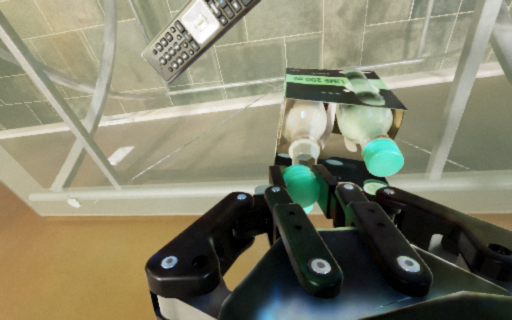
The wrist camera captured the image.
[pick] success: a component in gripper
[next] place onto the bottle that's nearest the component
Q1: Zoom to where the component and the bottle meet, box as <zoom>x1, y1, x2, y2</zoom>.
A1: <zoom>230, 120, 340, 230</zoom>
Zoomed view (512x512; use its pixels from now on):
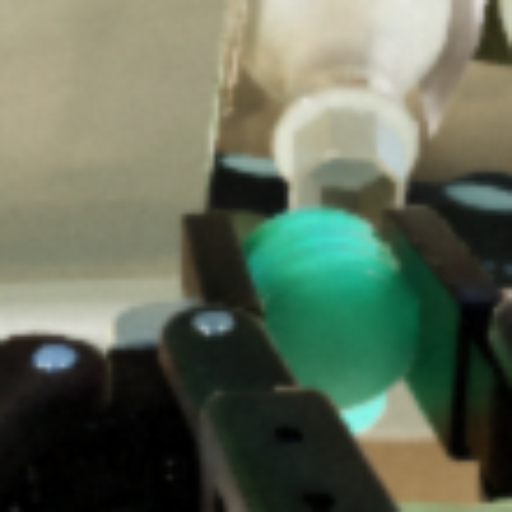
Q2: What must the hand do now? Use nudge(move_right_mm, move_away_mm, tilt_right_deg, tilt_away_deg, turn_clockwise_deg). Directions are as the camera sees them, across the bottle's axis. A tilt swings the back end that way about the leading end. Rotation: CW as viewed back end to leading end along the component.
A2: nudge(6.1, 5.6, -11, 14, 0)
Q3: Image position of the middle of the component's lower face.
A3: (309, 282)
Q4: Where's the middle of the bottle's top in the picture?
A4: (346, 197)
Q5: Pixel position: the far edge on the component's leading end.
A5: (314, 355)
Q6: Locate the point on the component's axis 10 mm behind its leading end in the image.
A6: (321, 316)
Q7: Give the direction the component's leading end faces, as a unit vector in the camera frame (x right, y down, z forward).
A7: [-0.02, -0.39, 0.92]
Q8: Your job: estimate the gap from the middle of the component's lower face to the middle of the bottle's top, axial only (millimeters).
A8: 28
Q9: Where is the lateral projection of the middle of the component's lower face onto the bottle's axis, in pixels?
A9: (350, 310)
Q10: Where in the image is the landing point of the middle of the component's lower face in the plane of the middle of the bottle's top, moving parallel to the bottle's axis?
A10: (309, 172)
